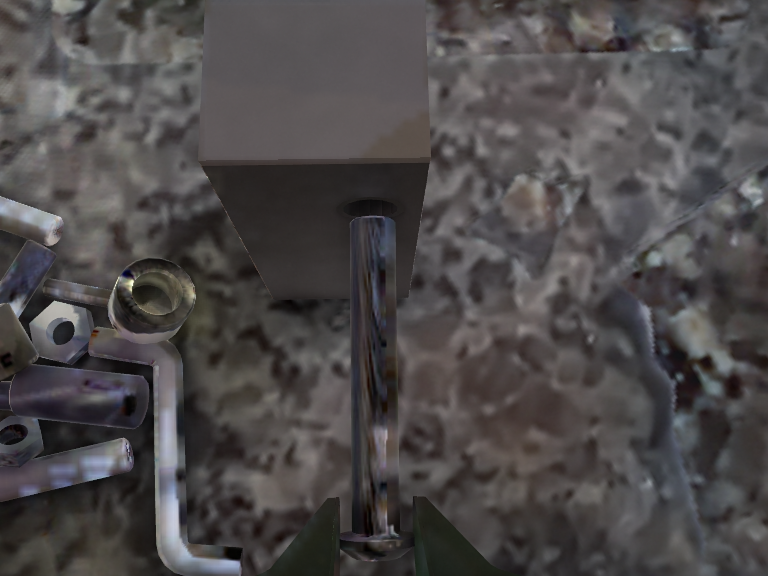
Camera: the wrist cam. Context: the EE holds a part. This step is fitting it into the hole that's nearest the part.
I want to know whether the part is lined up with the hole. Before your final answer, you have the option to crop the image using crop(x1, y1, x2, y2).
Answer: crop(250, 160, 490, 400)
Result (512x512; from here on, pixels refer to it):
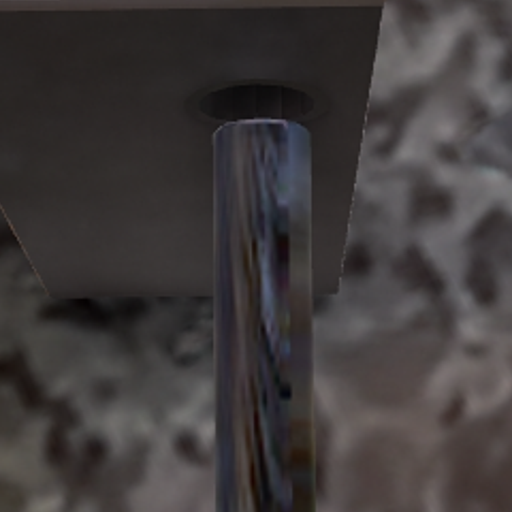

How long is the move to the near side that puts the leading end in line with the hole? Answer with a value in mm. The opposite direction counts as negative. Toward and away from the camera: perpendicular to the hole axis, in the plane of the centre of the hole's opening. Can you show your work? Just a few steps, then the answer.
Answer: Leading end at (261, 128), hole at (256, 105)
Gap along the axis ≈ 0.9 mm
Pushed straight in, it lands at (261, 116)
Its miss has a component of 11.3 px to the far side
Scale that way ≈ 4.82 px/mm
Offset = 11.3 / 4.82 = 2.3 mm
Answer: 2.3

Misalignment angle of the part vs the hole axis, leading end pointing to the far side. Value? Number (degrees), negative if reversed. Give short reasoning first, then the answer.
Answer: Leading end at (261, 128)
20 mm back along its center line: (264, 404)
If it were straight, that would be at (265, 400)
The difference has a component of 5.4 px to the far side
At about 2.54 px/mm, that's 5.4 / 2.54 = 2.1 mm
Its tail end leans asin(2.1 / 20) = 6° that way, so its leading end points to the near side
Answer: -6

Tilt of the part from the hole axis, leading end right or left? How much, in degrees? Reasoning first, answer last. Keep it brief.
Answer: Leading end at (261, 128)
20 mm back along its center line: (264, 404)
If it were straight, that would be at (265, 400)
The difference has a component of 1.4 px left
At about 14.25 px/mm, that's 1.4 / 14.25 = 0.1 mm
Its tail end leans asin(0.1 / 20) = 0° that way
Answer: 0°

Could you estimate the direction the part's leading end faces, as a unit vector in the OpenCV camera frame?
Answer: [-0.01, -0.99, 0.15]

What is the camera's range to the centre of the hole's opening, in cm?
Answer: 12.0 cm

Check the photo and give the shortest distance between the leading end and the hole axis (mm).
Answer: 2.4 mm
